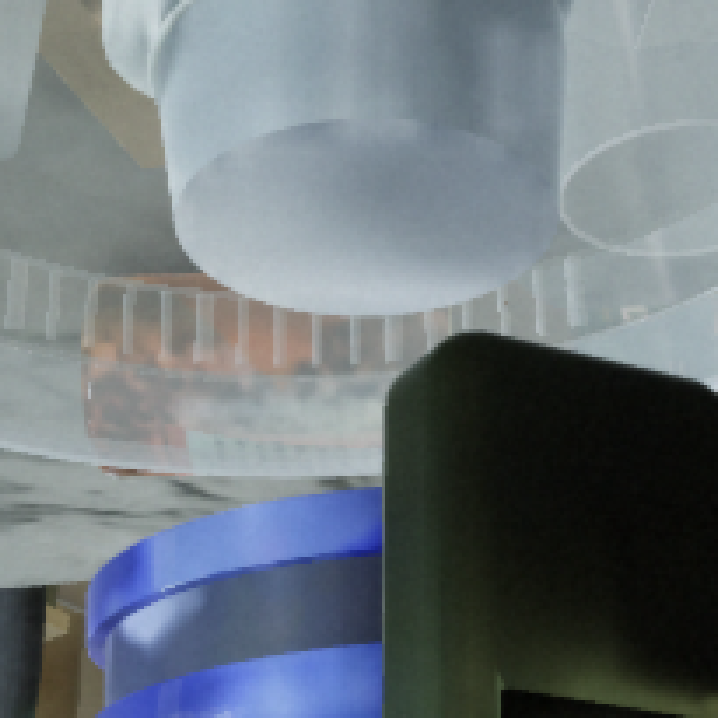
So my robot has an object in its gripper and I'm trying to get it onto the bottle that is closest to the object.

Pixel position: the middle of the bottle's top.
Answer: [367, 227]
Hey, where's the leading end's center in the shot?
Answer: [381, 581]
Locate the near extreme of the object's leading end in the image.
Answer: [380, 484]
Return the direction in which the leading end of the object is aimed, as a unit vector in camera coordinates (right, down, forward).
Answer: [-0.08, -0.89, 0.45]
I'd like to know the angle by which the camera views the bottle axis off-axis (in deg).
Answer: 59 degrees
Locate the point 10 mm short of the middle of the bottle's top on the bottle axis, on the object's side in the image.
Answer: [370, 340]
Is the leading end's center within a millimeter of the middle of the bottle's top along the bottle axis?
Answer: No
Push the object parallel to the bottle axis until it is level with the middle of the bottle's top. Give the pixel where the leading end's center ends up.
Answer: [372, 209]
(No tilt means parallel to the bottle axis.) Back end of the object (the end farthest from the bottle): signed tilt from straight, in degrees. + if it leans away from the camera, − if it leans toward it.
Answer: 3°
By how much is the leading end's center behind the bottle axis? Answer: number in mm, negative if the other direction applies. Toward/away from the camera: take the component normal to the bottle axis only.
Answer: -2.7
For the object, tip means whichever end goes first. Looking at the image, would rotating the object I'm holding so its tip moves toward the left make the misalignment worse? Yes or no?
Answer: Yes
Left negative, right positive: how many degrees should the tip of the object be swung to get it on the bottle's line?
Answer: 3°
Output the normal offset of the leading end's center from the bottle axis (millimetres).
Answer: 2.8 mm
